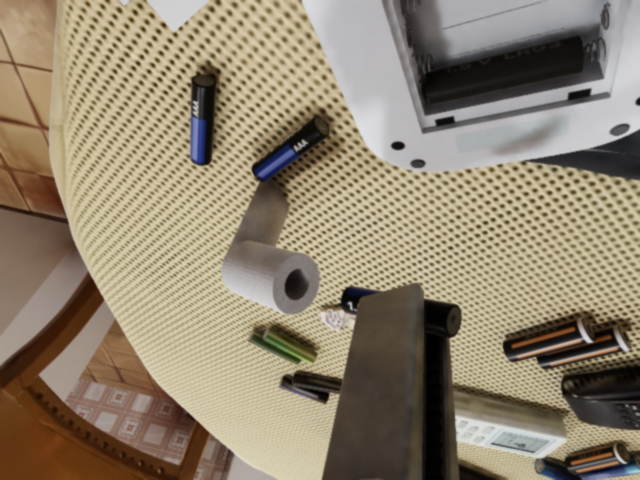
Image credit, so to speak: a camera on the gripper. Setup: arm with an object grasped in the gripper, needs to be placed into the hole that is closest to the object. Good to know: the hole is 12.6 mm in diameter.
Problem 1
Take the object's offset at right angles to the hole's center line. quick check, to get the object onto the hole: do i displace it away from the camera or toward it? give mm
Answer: toward the camera, 8.8 mm
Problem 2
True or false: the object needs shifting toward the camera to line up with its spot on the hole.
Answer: True
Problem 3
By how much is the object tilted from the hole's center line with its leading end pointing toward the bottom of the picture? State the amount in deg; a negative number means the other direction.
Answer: 5
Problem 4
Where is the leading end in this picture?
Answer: (349, 299)
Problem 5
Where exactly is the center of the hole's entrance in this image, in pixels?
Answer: (297, 284)
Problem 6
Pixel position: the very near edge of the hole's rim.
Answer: (285, 280)
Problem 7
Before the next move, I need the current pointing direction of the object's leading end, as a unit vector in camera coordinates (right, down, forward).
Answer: [-0.70, -0.06, 0.71]
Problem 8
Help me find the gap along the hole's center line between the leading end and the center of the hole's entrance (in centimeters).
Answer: 2.04
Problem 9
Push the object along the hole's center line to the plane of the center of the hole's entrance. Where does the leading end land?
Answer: (312, 287)
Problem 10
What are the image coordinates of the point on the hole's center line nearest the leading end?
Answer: (333, 296)
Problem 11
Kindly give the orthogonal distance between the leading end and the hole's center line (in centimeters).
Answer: 0.88
